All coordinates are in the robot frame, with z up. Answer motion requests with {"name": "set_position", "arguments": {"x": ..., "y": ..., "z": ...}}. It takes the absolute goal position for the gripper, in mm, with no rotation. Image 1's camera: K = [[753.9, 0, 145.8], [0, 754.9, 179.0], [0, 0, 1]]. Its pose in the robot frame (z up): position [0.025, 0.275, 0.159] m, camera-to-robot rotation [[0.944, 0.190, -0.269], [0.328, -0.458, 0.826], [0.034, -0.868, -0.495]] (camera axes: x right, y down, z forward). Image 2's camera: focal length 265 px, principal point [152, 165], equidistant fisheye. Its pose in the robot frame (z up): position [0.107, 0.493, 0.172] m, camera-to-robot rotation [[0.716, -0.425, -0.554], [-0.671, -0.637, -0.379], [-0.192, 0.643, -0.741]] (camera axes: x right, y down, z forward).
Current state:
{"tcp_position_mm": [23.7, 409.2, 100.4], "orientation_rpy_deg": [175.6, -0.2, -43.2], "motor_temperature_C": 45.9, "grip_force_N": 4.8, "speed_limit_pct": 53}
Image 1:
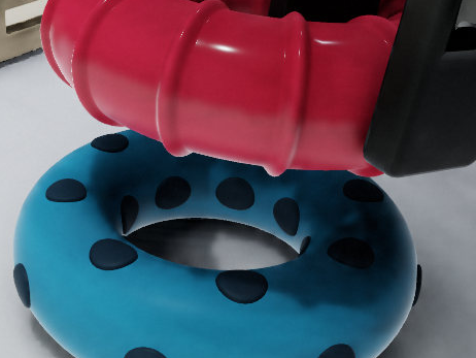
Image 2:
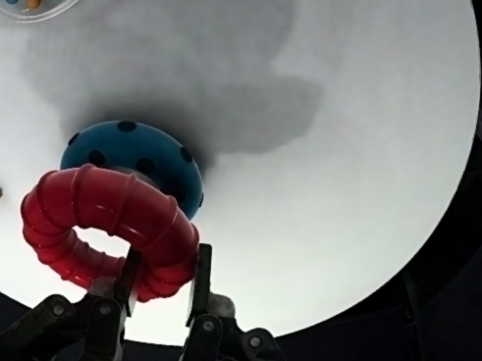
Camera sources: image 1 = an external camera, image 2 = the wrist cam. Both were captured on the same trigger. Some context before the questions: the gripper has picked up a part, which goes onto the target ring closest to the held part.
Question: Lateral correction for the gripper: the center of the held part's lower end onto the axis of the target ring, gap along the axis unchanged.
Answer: {"name": "set_position", "arguments": {"x": 17.1, "y": 405.1, "z": 100.4}}

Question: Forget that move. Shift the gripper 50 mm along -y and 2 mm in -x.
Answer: {"name": "set_position", "arguments": {"x": 21.7, "y": 359.2, "z": 100.4}}
